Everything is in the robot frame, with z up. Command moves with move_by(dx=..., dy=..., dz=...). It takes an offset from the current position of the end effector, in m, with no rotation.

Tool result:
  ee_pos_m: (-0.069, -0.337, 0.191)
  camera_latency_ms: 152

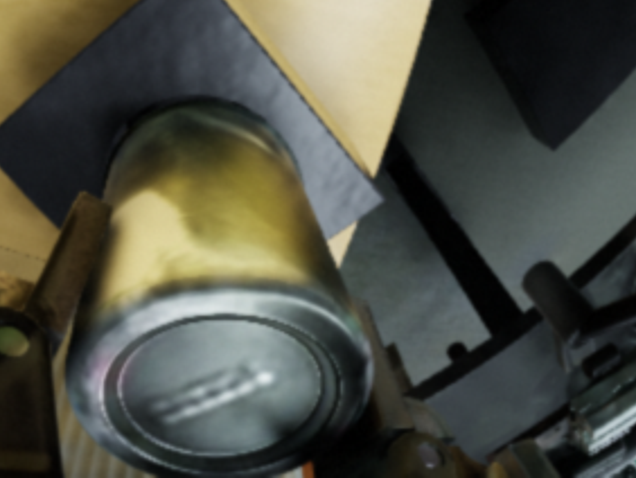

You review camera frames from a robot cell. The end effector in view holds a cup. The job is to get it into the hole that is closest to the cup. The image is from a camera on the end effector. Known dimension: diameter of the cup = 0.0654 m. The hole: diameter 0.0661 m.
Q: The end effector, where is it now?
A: (-0.069, -0.337, 0.191)
